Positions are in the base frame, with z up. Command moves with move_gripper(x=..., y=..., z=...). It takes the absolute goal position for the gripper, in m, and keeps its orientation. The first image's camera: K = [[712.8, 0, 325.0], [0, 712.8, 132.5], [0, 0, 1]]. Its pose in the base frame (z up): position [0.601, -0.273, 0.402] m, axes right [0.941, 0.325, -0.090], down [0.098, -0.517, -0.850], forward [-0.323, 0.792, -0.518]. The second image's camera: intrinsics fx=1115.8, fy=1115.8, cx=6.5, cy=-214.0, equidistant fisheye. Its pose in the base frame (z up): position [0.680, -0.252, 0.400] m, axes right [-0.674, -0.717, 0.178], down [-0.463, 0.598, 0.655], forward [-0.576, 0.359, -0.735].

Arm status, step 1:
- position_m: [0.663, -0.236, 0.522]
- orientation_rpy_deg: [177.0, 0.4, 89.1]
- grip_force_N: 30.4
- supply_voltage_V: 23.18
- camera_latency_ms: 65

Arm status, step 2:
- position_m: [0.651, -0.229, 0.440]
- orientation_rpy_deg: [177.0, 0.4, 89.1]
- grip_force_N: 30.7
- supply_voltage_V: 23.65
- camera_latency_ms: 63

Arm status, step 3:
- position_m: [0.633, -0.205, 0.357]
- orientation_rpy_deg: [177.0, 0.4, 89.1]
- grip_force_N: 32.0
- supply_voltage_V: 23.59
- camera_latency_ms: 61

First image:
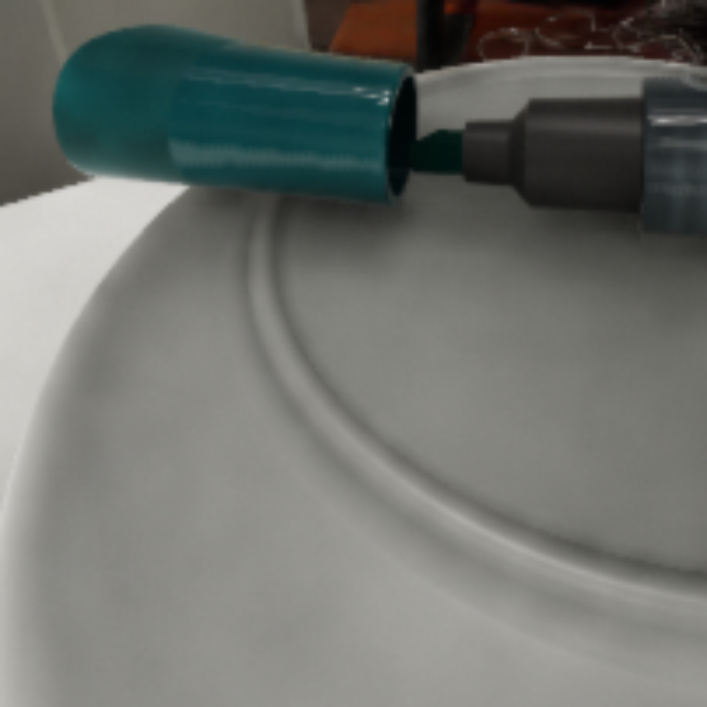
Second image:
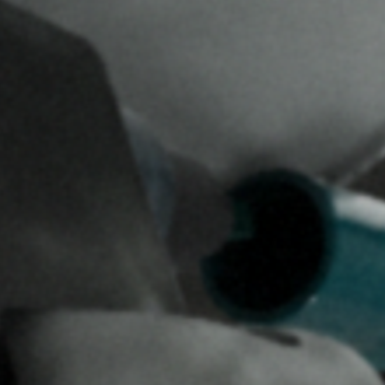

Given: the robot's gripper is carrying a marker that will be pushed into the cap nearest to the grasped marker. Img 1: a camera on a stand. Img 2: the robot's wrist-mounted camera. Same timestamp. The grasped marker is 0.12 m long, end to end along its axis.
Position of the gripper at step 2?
[0.651, -0.229, 0.440]
